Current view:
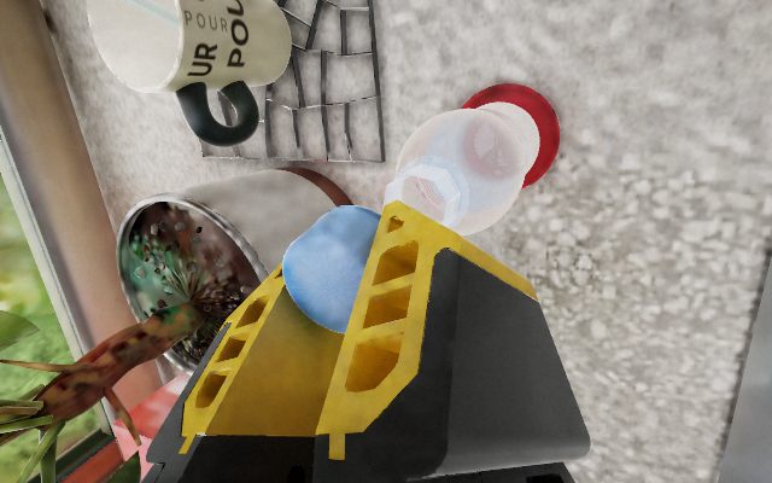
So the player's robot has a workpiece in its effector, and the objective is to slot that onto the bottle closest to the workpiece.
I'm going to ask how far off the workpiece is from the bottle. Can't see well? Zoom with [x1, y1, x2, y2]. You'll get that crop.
[300, 160, 510, 370]
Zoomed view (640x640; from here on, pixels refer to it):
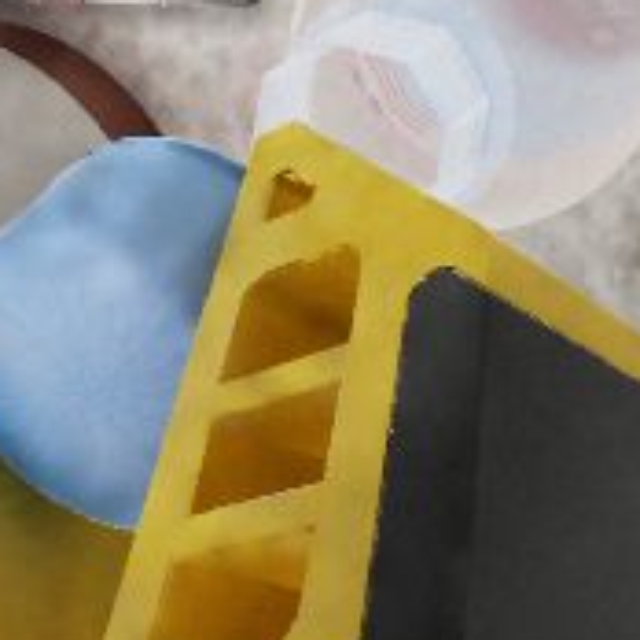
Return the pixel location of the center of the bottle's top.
(350, 143)
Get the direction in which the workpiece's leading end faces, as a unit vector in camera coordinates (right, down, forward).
[0.40, -0.47, 0.79]
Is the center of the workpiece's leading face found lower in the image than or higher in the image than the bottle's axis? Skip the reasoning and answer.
Lower
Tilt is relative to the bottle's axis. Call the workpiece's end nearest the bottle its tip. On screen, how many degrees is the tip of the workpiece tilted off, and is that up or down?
9°, up
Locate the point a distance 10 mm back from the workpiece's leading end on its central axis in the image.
(138, 340)
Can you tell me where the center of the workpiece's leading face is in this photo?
(188, 286)
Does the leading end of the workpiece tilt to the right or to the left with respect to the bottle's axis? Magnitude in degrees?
1° right
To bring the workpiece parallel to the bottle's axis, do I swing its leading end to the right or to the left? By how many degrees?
1° left
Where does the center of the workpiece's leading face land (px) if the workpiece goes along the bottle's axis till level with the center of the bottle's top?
(316, 185)
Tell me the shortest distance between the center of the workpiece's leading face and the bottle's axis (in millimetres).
7.2
